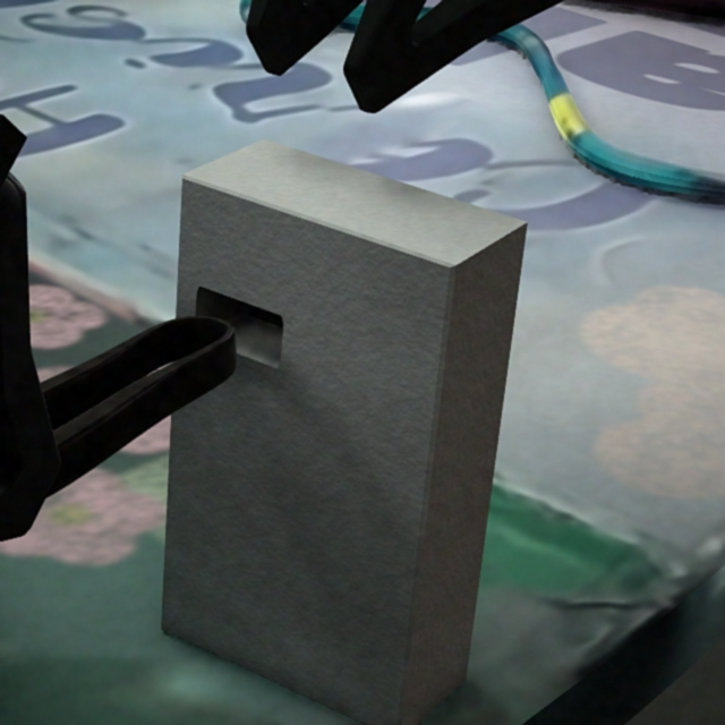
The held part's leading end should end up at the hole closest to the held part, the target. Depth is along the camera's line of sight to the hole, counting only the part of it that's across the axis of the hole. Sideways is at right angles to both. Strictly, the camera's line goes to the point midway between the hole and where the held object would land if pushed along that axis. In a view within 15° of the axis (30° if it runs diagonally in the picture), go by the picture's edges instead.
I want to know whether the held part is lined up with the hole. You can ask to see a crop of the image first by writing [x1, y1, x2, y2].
[0, 140, 410, 550]
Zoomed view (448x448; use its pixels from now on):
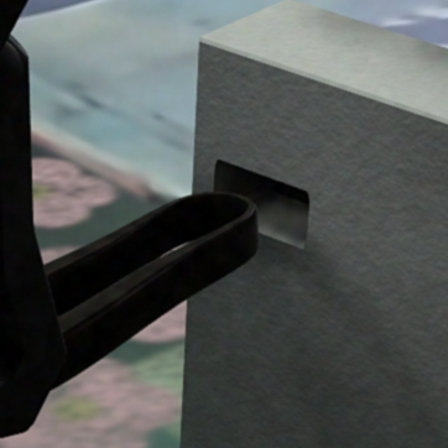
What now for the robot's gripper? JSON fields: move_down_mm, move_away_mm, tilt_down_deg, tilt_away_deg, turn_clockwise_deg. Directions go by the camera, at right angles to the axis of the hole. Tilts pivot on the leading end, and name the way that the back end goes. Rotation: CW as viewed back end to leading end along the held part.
{"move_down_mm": 0.1, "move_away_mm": 0.2, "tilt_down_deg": 0, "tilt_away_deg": 0, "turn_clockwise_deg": 7}
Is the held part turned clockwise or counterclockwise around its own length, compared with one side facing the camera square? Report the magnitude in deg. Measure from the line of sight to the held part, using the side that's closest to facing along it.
clockwise, 34 deg
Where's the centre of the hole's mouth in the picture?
(260, 203)
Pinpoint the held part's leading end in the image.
(239, 214)
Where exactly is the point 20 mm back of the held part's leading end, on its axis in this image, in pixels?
(170, 253)
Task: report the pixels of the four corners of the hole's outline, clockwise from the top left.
(215, 157), (310, 192), (306, 250), (212, 214)
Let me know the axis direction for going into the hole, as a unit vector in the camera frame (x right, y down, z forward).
[0.54, -0.34, 0.77]
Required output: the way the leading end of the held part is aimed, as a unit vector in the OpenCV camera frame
[0.53, -0.34, 0.77]
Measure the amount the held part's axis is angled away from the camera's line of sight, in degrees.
43 deg
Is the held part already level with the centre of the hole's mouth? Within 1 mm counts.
no
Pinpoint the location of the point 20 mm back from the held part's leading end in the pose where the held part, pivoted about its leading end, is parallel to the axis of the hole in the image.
(170, 252)
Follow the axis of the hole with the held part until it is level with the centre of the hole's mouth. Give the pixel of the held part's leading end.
(260, 202)
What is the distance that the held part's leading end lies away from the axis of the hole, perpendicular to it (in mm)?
0.2 mm
